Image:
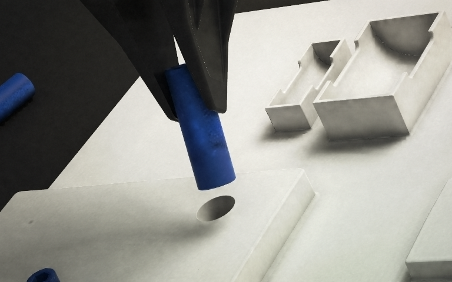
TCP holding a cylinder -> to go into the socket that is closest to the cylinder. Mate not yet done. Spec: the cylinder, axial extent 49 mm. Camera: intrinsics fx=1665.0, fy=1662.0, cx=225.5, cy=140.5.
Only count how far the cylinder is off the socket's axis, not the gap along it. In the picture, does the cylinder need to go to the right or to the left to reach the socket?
It needs to go to the left.
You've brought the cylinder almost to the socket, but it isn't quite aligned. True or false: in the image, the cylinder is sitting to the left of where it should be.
False
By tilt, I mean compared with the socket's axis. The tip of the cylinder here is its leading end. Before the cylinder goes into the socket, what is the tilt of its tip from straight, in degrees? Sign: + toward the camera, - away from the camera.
+20°
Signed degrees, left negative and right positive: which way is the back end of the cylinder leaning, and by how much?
+9°
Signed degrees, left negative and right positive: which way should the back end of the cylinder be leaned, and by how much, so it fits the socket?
-9°
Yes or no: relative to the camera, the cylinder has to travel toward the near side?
No
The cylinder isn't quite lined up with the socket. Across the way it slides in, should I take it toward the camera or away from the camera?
away
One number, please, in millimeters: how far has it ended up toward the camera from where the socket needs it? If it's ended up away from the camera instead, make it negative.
+10.3 mm
